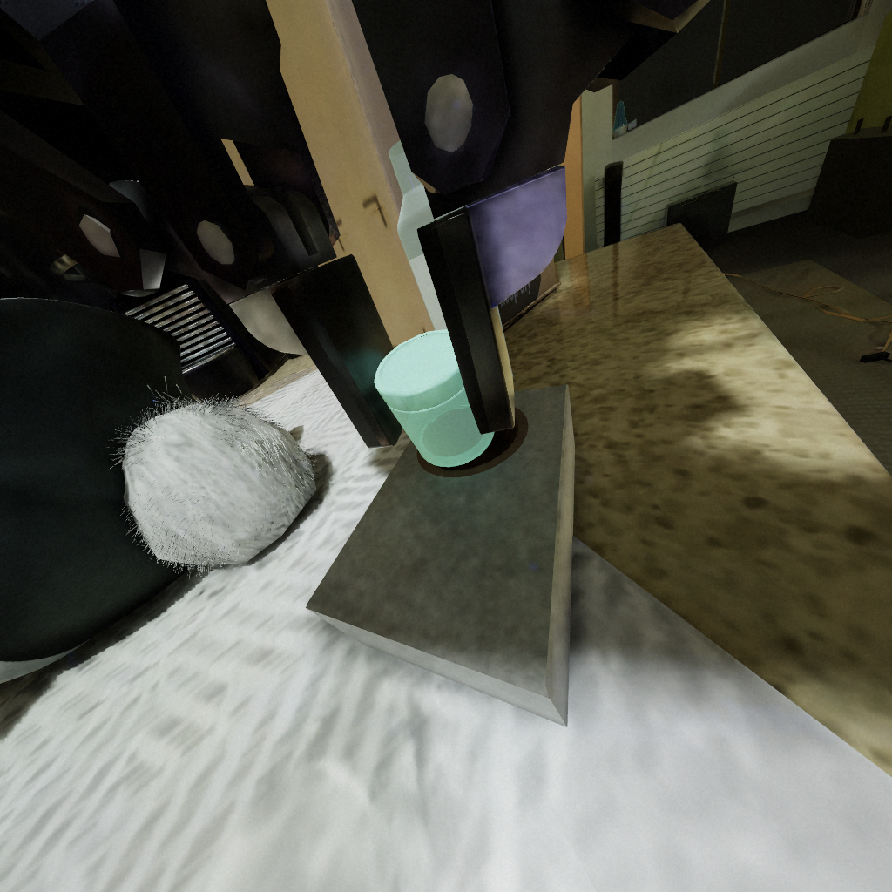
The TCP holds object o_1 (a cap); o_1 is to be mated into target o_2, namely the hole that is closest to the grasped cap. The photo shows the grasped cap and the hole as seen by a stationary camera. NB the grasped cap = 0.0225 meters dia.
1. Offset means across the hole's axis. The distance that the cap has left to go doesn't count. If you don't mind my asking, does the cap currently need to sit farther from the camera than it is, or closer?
farther

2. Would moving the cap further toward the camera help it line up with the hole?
No

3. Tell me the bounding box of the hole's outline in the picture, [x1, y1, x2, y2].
[424, 407, 518, 470]

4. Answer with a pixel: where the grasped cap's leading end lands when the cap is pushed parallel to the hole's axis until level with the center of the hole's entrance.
(458, 442)

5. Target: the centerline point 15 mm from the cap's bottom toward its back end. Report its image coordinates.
(436, 395)

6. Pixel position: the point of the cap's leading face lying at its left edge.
(419, 449)

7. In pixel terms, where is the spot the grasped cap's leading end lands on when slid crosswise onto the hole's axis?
(466, 427)

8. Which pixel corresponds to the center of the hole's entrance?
(469, 435)

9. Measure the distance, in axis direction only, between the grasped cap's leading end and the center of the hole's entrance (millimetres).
2.9

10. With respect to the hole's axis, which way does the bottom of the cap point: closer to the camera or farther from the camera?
Farther

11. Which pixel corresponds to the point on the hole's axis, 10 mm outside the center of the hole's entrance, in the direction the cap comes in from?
(458, 406)

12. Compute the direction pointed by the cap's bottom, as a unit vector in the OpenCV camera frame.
[0.33, 0.60, 0.73]
